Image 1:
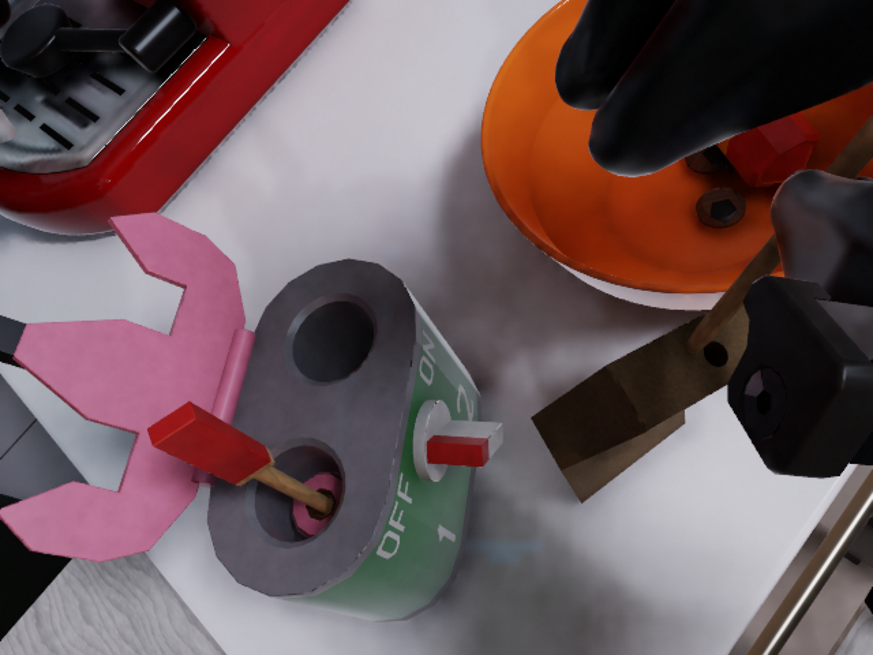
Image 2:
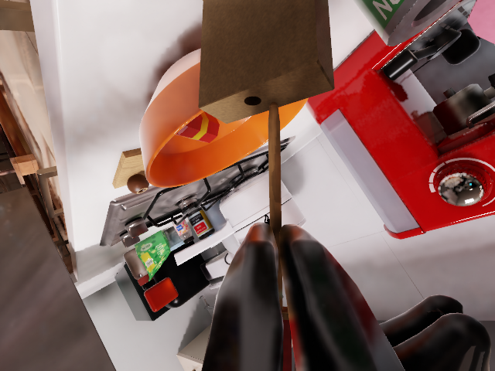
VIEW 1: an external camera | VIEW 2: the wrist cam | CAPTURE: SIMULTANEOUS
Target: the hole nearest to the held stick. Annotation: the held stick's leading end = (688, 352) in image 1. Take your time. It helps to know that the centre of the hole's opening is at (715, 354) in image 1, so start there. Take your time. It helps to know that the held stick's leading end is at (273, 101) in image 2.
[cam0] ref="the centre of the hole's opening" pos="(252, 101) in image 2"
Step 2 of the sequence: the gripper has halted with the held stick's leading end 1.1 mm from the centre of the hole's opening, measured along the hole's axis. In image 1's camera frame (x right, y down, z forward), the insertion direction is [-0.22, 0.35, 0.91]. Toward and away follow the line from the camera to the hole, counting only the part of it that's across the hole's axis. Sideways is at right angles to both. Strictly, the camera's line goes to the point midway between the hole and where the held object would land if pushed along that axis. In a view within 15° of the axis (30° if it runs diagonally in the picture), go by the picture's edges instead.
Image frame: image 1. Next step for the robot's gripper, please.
Swing the held stick's back end 14° toward the bottom of the picture and 8° nearer to the camera, pivoting on its leading end. Move the held stick 4 mm toward the bottom of the picture and 8 mm further from the camera. Then push it straight in.
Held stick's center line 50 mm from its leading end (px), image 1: (804, 216)
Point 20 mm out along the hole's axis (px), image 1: (763, 327)
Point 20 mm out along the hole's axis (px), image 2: (252, 147)
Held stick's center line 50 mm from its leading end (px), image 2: (275, 222)
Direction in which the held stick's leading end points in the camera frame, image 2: [-0.02, -1.00, -0.08]
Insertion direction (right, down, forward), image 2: [0.00, -0.98, 0.19]
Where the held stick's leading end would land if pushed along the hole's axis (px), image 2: (273, 99)
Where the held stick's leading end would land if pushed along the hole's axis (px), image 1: (686, 353)
